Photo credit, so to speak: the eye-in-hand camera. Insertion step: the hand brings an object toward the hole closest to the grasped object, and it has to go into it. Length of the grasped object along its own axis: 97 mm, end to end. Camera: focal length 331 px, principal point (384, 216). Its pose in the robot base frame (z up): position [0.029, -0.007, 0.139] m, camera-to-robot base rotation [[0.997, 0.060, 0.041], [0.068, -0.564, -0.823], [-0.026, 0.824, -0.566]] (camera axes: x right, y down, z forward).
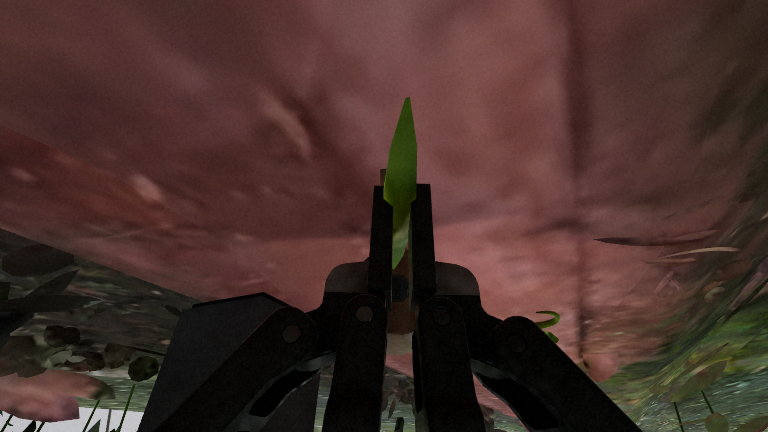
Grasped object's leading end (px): (393, 268)
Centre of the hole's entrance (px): (396, 287)
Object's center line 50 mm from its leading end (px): (398, 210)
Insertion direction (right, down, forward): [0.01, 0.57, 0.82]
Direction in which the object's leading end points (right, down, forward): [-0.01, 0.54, 0.84]
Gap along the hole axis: 3.9 mm
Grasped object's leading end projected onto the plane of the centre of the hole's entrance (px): (393, 271)

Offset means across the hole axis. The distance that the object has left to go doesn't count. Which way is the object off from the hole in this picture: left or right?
left

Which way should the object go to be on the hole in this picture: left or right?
right

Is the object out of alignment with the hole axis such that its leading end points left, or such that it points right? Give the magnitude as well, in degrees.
Left, 1°

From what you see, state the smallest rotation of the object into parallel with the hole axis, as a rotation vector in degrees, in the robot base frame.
[-2, 0, 1]

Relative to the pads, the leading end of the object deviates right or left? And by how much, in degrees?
Left, 1°

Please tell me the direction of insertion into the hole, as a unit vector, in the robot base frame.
[0.08, -1.00, 0.00]

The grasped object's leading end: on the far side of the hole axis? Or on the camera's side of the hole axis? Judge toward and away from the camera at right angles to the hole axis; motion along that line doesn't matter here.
Far side

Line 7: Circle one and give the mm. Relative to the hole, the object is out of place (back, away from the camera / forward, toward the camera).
Back, away from the camera, 8.1 mm

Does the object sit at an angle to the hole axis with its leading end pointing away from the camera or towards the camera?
Away

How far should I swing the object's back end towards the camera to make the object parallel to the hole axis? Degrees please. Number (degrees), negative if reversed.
-2

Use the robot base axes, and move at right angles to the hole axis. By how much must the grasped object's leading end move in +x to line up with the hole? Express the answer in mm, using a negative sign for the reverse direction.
1.4
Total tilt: 2°
